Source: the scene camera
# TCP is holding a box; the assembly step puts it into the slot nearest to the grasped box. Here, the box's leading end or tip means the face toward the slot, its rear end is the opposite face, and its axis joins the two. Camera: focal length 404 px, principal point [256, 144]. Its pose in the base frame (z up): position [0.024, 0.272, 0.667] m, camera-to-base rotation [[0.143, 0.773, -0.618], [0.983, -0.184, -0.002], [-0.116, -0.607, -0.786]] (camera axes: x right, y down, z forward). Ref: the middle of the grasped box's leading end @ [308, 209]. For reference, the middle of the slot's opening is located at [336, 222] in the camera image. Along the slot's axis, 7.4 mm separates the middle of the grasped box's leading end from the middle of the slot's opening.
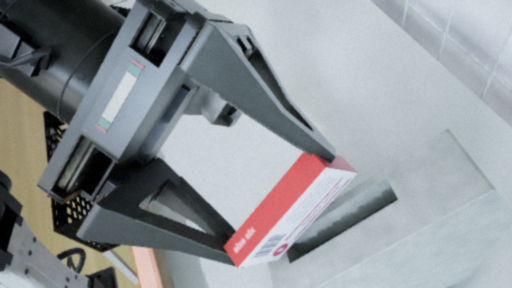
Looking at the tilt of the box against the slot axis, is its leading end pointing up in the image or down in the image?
up

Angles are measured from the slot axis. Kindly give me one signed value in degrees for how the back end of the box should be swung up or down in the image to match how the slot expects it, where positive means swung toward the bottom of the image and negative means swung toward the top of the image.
-14°

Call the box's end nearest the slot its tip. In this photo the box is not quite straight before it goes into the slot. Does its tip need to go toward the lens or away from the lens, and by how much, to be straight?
Toward the lens, 16°

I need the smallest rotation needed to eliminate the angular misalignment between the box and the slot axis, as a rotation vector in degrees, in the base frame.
[-1, -18, -12]

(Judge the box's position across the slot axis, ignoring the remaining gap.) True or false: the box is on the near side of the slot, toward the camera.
False

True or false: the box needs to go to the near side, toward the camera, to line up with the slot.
True

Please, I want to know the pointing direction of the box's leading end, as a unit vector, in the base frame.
[-0.32, 0.54, -0.78]

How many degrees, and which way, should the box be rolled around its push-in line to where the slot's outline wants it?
13° clockwise.
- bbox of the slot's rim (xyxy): [283, 177, 398, 264]
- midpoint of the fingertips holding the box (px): [288, 210]
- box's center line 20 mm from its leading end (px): [289, 209]
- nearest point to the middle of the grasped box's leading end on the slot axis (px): [328, 217]
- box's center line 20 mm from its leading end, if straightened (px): [285, 195]
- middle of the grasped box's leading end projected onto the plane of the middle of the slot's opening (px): [316, 213]
